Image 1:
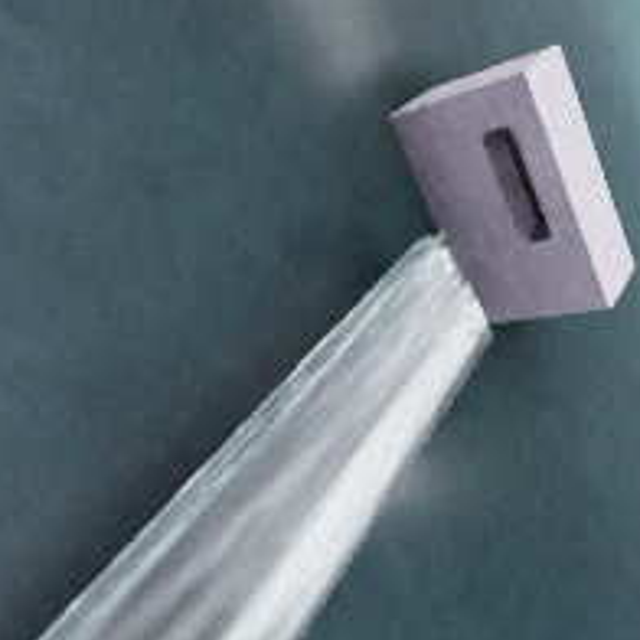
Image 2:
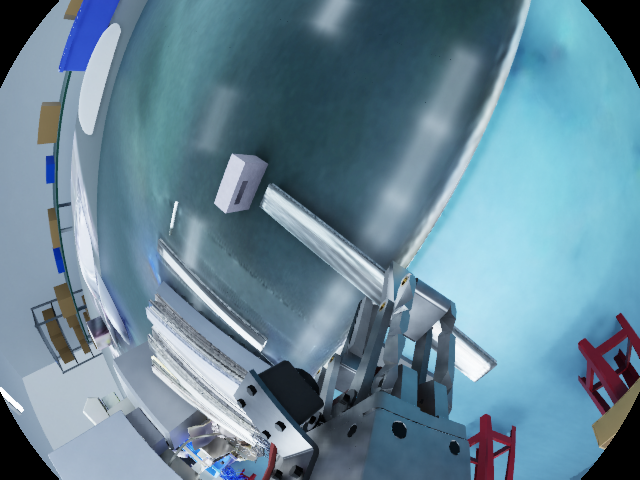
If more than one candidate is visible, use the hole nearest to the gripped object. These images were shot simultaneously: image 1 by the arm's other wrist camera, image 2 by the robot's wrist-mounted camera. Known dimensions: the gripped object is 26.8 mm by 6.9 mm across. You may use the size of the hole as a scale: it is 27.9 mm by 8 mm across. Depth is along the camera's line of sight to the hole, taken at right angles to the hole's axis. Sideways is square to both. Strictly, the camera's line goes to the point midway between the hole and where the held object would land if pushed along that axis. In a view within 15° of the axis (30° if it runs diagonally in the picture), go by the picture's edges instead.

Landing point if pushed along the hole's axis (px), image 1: [502, 237]
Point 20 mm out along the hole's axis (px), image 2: [253, 202]
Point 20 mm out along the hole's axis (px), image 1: [480, 224]

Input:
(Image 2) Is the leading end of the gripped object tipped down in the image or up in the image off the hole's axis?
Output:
Up
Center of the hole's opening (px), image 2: [240, 192]
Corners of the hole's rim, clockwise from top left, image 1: [479, 134], [510, 124], [552, 238], [522, 244]
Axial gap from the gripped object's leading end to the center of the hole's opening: 24.5 mm
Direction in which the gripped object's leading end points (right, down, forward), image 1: [0.39, -0.48, 0.78]

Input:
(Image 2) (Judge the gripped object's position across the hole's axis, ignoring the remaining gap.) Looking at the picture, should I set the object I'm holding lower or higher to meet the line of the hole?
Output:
lower

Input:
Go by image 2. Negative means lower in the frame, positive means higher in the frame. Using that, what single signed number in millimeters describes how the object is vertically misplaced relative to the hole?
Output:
+13.8 mm

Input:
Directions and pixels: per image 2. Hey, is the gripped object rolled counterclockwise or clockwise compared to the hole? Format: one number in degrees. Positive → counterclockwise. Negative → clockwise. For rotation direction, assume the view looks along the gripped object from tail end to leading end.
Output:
0
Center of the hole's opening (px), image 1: [516, 186]
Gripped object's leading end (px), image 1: [457, 287]

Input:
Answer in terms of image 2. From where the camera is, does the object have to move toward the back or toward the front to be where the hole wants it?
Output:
front
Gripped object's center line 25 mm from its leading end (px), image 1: [409, 351]
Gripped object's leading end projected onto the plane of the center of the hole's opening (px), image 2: [250, 183]

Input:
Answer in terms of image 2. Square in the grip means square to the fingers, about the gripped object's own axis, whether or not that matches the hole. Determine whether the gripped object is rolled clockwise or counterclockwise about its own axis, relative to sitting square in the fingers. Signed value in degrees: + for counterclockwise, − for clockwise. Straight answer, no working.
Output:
-1
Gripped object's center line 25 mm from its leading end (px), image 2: [283, 208]
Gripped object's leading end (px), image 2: [266, 194]

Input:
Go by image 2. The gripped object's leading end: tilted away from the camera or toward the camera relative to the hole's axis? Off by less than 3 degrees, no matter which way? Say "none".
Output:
Away

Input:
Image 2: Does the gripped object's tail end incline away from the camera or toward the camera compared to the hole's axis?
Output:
Toward
